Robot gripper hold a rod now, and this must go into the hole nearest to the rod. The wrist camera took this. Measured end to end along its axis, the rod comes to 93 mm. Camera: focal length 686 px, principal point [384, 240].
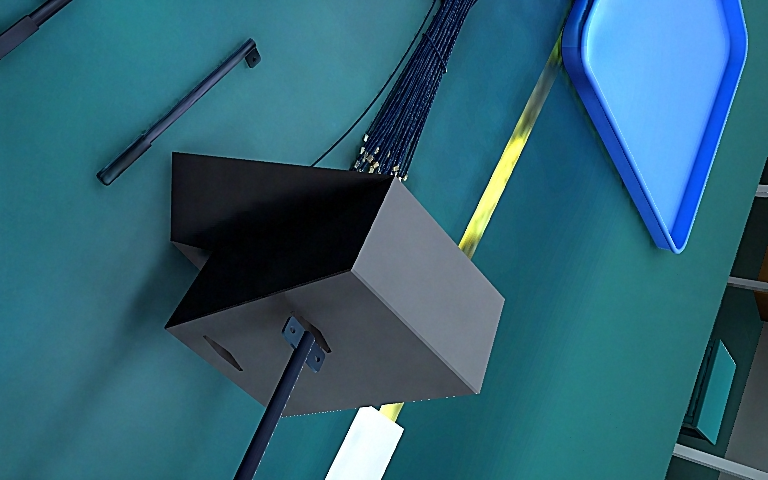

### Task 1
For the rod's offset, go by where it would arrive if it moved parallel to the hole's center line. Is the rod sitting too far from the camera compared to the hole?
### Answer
No
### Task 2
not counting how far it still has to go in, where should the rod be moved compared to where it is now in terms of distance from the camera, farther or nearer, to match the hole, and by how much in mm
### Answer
farther, 7 mm
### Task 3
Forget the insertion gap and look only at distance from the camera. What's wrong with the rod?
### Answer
Too close to the camera.
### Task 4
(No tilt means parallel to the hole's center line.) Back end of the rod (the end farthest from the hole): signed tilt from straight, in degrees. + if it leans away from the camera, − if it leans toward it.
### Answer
-9°
